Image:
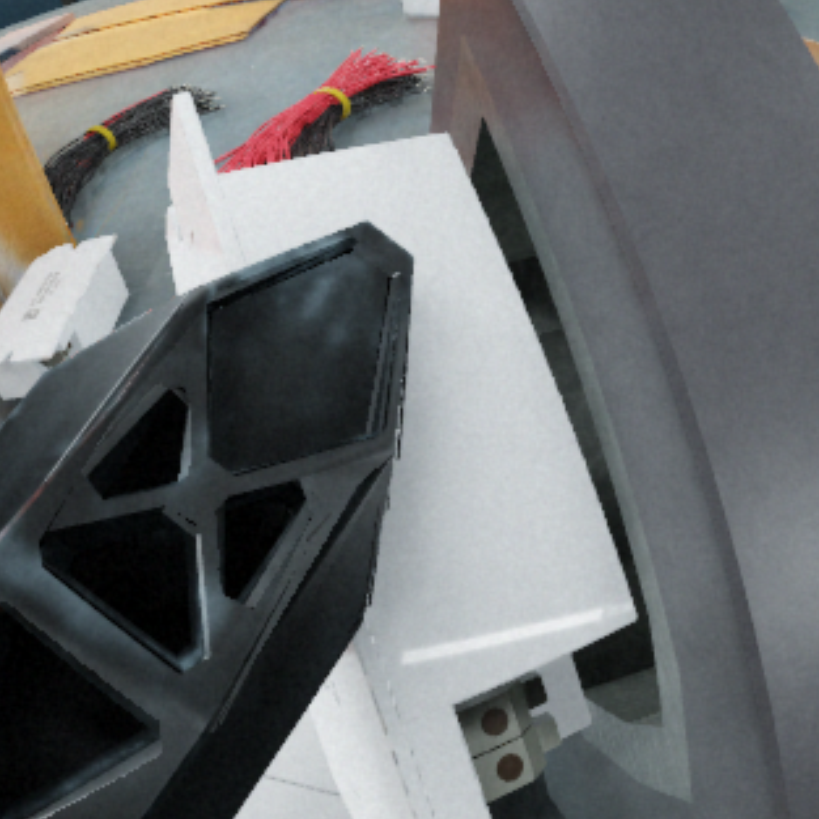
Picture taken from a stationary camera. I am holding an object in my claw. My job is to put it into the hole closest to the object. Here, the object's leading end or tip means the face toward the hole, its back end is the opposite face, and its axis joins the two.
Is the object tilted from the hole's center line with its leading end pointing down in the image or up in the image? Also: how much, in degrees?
3 deg up
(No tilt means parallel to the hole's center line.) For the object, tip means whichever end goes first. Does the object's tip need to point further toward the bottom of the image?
Yes
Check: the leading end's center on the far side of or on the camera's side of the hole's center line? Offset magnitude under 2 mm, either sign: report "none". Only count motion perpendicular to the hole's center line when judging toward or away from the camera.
none
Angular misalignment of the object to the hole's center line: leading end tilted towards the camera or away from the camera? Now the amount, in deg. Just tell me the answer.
16 deg away
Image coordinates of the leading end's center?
(492, 464)
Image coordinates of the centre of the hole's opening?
(546, 450)
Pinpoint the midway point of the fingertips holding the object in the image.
(358, 349)
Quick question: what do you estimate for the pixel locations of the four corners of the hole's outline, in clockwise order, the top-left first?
(482, 114), (680, 755), (576, 692), (452, 265)
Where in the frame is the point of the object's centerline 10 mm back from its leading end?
(414, 490)
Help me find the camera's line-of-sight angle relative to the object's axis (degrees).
64
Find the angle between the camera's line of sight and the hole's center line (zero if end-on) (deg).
76
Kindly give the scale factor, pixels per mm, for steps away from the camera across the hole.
2.0
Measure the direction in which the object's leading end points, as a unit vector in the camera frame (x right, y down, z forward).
[0.93, -0.28, 0.25]
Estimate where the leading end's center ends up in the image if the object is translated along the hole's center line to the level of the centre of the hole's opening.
(547, 448)
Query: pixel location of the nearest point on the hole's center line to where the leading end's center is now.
(491, 466)
